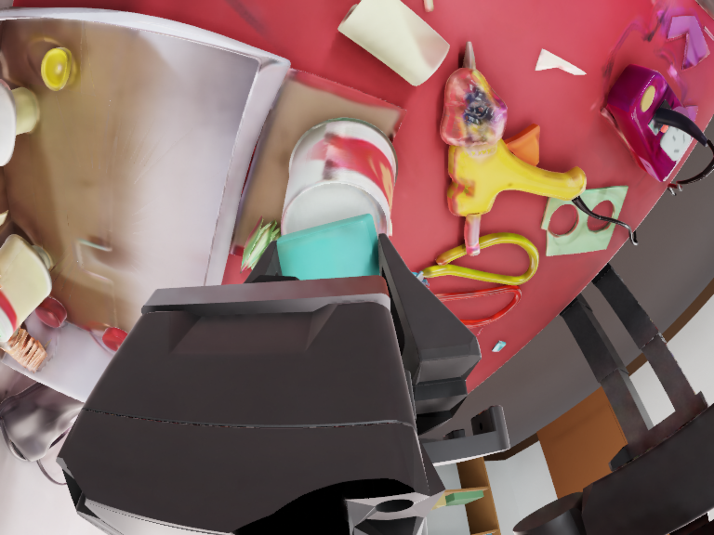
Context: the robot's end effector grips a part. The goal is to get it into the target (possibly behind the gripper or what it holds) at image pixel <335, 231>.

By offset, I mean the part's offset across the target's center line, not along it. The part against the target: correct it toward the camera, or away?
toward the camera

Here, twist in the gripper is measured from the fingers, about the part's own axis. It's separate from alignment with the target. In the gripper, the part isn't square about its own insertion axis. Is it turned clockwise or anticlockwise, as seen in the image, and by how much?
anticlockwise, 11°

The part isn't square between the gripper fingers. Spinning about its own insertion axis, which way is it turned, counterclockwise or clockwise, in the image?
counterclockwise

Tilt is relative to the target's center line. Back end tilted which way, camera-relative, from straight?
Toward the camera.

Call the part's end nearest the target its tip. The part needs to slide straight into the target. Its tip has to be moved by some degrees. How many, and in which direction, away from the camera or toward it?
7 degrees, toward the camera.

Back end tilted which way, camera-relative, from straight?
Toward the camera.
